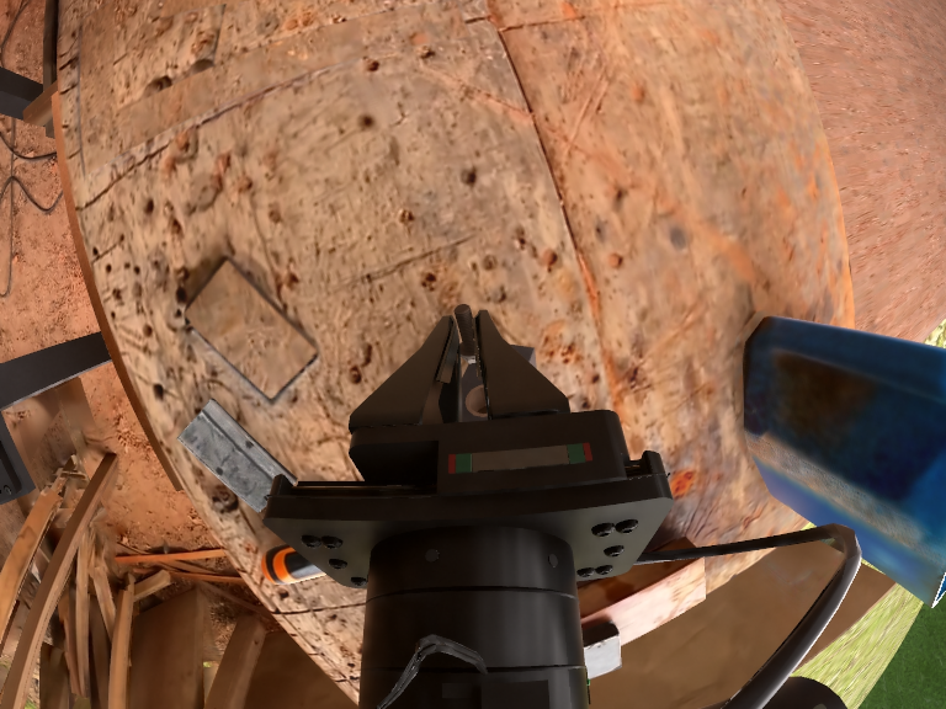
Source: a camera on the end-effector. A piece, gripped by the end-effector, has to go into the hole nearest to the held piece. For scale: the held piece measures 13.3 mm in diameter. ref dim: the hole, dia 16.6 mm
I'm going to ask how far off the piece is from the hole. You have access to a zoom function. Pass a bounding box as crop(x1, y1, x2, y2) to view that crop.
crop(390, 280, 550, 440)
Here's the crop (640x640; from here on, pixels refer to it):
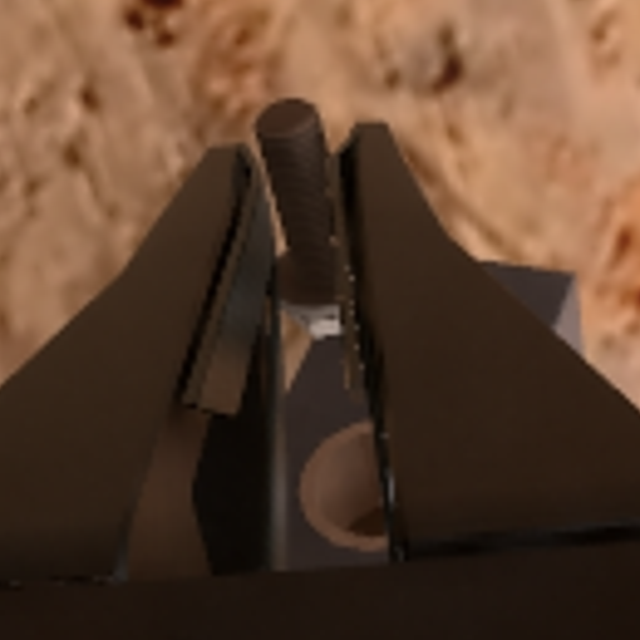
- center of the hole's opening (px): [379, 482]
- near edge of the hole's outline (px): [392, 535]
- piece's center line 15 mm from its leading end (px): [308, 203]
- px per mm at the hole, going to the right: 8.1
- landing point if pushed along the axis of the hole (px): [378, 478]
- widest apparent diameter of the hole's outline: 133 px
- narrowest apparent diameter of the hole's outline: 104 px
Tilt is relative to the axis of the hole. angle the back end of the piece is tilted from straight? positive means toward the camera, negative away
-8.2°
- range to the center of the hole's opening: 21.3 cm
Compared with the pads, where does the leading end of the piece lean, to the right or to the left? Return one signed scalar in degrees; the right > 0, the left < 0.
5.0
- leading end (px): [336, 311]
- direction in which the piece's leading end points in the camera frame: [0.20, 0.76, 0.61]
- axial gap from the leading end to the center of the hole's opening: 31 mm
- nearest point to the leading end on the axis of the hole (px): [337, 315]
